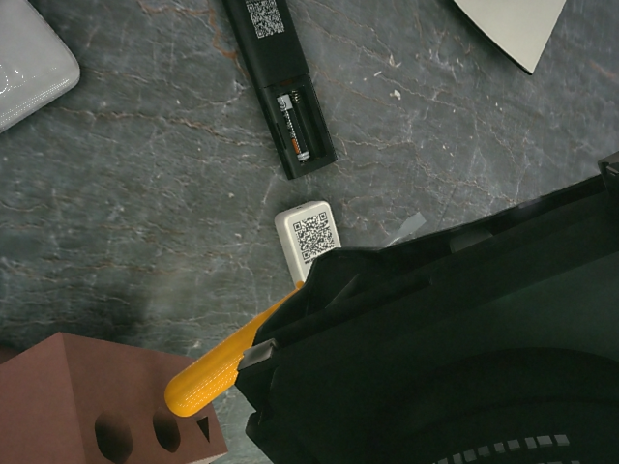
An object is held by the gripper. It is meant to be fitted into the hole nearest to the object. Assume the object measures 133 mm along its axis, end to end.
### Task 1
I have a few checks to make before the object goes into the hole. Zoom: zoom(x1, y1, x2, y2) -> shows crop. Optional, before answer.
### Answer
zoom(100, 274, 290, 464)
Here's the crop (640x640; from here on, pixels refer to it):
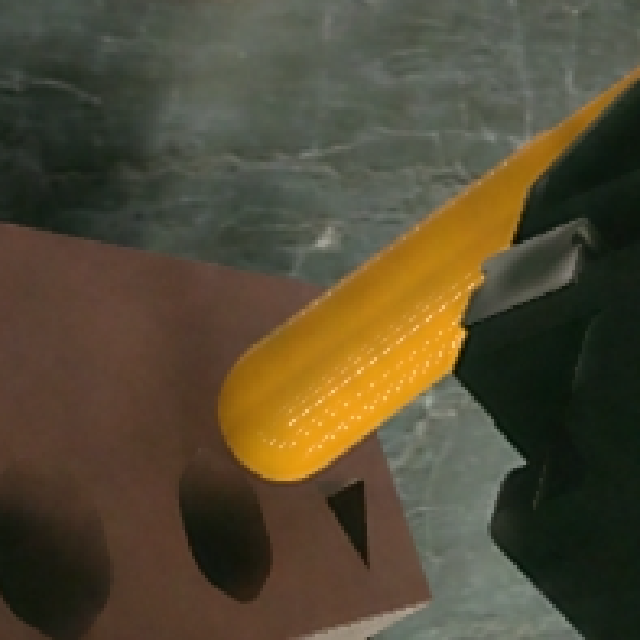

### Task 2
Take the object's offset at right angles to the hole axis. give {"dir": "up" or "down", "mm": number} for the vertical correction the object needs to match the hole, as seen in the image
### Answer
{"dir": "down", "mm": 8}

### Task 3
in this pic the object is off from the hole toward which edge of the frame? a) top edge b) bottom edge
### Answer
a

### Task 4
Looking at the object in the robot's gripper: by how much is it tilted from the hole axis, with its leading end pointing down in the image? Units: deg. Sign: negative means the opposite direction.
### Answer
+8.2

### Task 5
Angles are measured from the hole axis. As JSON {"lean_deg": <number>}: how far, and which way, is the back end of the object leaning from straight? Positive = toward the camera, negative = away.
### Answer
{"lean_deg": -6.7}

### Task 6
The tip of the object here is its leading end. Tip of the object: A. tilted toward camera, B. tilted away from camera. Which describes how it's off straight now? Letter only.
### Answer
A
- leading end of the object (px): (236,443)
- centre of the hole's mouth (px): (226,524)
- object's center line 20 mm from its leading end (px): (375,340)
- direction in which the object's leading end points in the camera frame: [-0.80, 0.58, -0.13]
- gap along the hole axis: 5 mm
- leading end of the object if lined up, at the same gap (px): (261,504)
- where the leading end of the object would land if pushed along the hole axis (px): (201,463)
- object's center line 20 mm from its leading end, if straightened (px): (381,363)
